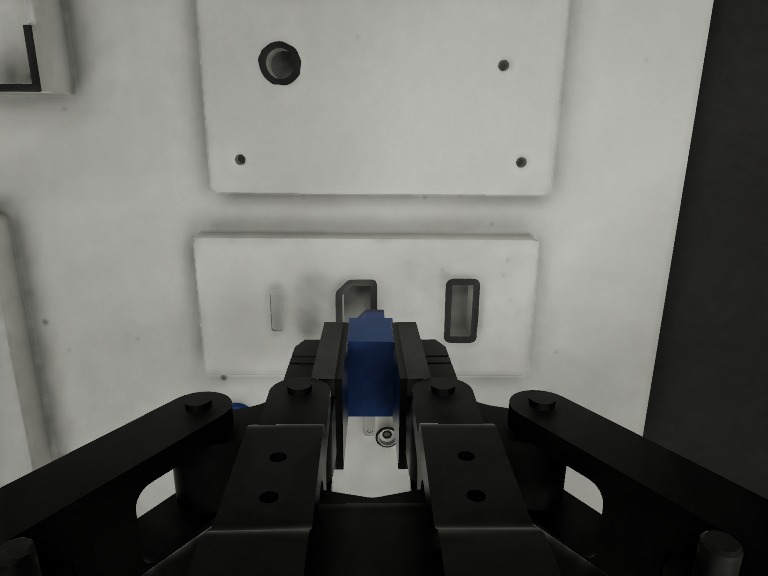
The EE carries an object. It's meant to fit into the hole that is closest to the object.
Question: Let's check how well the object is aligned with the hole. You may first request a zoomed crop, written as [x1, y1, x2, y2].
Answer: [310, 210, 490, 390]
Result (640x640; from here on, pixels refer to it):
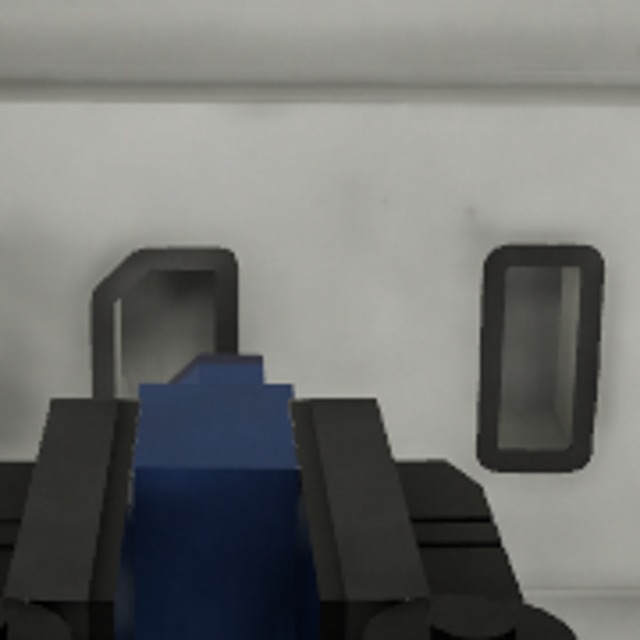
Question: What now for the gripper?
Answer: Shift the object 5 mm left and 3 mm away from the camera. Then guide it straight in.
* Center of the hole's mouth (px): [165, 360]
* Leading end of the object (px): [214, 452]
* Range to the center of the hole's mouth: 20.2 cm
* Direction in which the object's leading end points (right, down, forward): [-0.02, -0.32, 0.95]
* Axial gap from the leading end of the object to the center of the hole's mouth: 31 mm
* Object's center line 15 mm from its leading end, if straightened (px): [213, 527]
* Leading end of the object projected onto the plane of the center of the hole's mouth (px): [216, 332]
